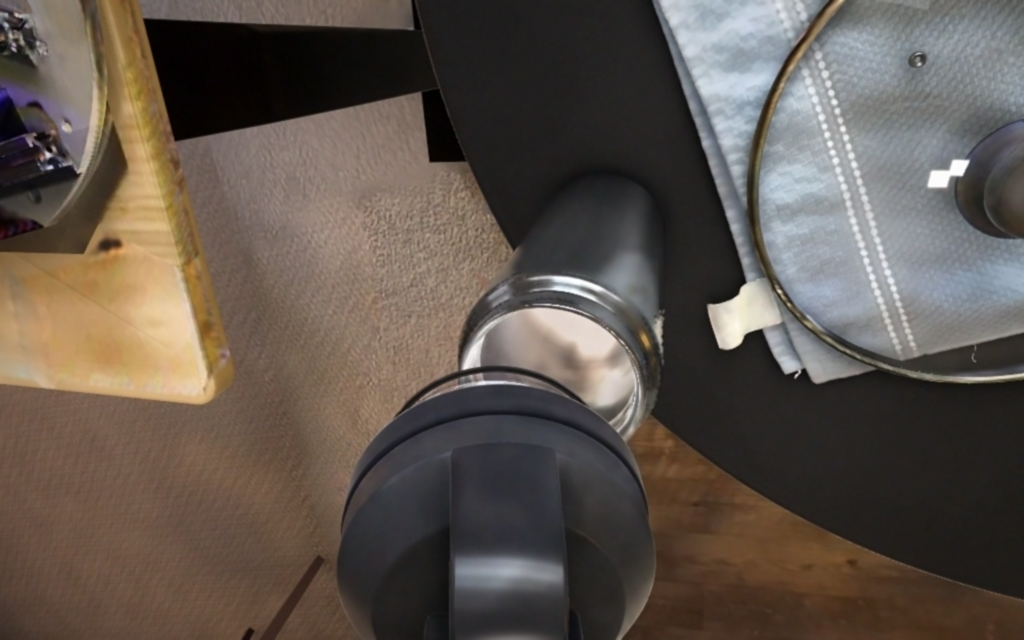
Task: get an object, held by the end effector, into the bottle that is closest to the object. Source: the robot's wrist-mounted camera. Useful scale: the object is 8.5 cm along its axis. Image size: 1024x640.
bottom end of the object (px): (494, 463)
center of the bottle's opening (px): (548, 391)
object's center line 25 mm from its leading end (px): (496, 520)
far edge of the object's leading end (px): (466, 549)
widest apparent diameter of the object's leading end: 225 px
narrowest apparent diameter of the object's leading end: 186 px
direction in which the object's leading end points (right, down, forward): [-0.05, -0.38, 0.92]
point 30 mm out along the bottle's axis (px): (533, 435)
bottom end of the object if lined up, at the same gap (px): (515, 489)
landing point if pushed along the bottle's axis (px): (532, 370)
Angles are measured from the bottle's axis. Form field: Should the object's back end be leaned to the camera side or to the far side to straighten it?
The back end should be leaned 6.1° to the far side.
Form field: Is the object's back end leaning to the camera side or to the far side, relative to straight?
The back end leans 6.1° to the camera side.
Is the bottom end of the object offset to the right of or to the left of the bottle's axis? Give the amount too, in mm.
8.7 mm left
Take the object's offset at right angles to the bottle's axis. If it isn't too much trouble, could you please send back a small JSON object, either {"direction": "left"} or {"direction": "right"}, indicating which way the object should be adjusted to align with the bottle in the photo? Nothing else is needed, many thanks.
{"direction": "right"}
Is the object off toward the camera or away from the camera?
toward the camera
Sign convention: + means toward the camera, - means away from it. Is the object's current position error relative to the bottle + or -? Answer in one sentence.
The error is +.
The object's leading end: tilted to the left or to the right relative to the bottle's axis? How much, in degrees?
14.3° left
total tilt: 15.5°
